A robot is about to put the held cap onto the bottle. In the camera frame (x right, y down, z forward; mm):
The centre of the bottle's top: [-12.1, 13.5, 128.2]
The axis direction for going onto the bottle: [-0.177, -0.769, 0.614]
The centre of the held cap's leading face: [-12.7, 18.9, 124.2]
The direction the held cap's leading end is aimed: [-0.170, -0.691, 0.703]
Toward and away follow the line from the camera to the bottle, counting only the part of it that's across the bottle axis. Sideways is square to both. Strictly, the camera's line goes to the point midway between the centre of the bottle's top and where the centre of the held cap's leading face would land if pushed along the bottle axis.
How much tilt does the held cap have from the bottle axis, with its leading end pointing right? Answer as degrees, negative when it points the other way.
0
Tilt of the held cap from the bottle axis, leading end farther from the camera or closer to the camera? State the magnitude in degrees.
farther, 7 deg
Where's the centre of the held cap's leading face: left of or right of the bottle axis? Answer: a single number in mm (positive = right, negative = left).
-1.8
